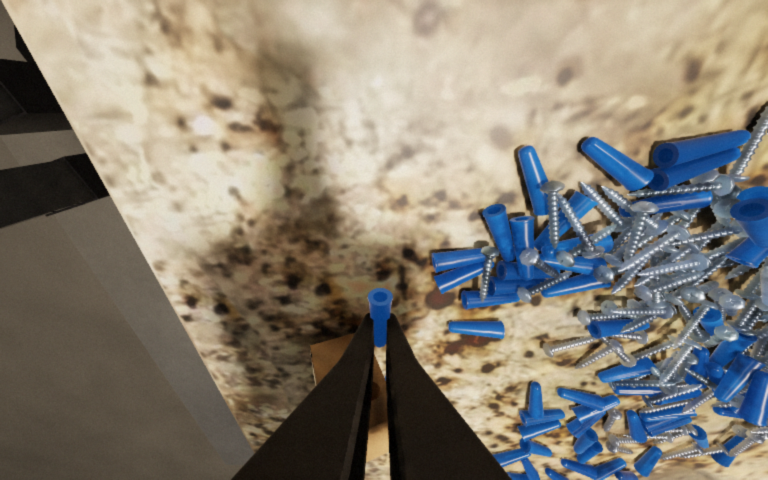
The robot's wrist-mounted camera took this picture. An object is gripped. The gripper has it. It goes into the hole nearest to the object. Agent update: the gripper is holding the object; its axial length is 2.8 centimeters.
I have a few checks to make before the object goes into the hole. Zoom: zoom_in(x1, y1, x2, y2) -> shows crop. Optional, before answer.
zoom_in(270, 240, 460, 430)
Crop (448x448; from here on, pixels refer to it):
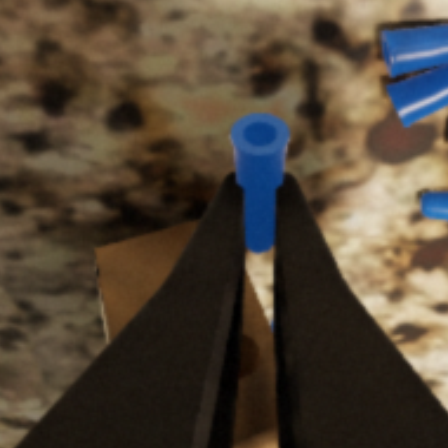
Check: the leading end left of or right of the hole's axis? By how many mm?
4 mm right
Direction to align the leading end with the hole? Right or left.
left
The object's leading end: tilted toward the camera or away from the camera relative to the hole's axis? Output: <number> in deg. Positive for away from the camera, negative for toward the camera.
+5
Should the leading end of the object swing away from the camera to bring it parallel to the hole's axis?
no
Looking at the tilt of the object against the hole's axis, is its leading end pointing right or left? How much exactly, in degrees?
1° right
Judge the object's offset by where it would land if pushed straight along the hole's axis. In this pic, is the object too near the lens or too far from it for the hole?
Too far
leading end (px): (259, 244)
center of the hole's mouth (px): (237, 355)
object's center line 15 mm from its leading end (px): (259, 188)
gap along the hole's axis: 22 mm
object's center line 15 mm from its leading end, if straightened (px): (261, 182)
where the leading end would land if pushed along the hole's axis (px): (257, 322)
